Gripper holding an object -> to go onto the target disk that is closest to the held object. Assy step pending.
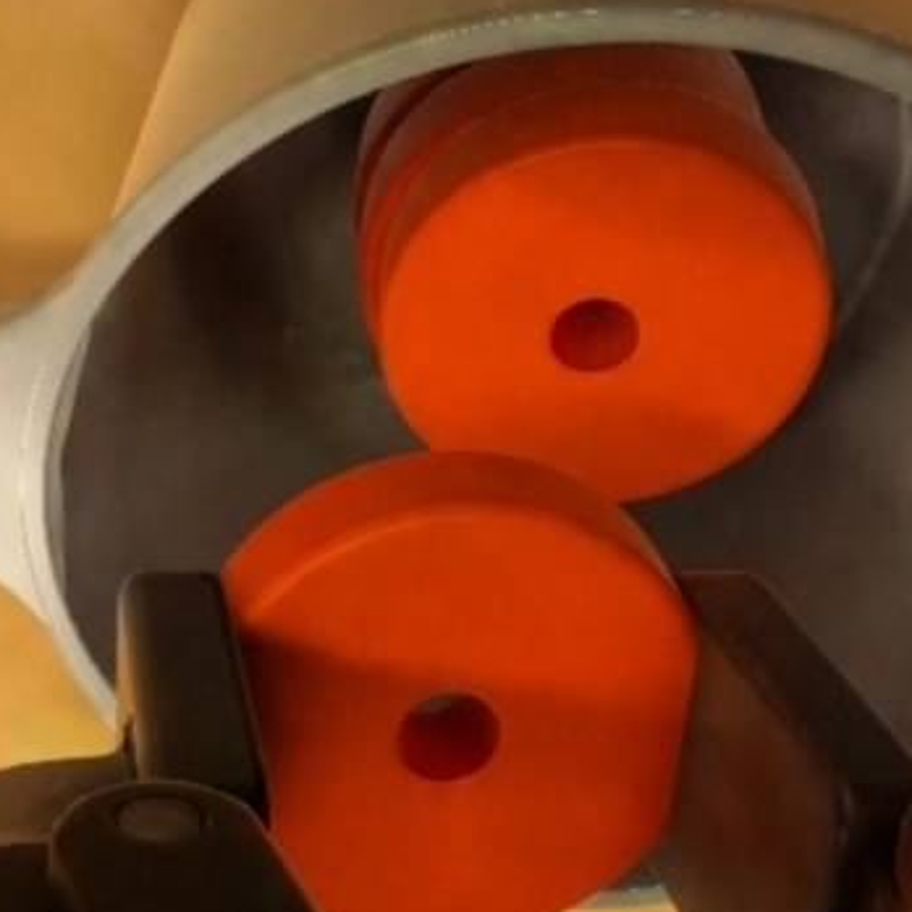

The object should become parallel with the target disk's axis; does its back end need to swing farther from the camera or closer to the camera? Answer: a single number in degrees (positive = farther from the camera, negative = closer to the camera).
12
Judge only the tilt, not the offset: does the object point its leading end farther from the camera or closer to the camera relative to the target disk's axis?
farther
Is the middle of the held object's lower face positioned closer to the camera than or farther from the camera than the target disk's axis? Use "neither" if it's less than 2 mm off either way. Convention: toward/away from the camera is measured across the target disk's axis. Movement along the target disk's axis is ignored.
farther
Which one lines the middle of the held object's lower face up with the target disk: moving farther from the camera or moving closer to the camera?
closer
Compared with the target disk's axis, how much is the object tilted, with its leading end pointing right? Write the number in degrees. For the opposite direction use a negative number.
-11
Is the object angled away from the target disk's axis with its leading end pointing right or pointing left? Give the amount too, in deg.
11° left
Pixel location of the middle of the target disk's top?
(600, 335)
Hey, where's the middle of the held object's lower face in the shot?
(429, 672)
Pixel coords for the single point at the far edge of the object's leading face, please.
(446, 871)
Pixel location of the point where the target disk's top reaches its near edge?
(602, 137)
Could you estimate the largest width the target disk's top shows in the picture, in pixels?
457
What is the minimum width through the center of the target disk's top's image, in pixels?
364
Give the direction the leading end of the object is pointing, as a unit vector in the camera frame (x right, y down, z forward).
[0.00, -0.52, 0.85]
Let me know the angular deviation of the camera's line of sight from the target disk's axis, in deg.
34
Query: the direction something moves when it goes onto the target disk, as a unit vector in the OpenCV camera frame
[0.16, -0.69, 0.70]
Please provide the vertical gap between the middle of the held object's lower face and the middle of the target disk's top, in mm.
38.1
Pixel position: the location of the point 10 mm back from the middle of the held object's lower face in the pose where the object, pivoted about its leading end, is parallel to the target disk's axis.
(426, 765)
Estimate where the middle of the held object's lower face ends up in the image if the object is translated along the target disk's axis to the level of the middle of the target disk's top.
(436, 376)
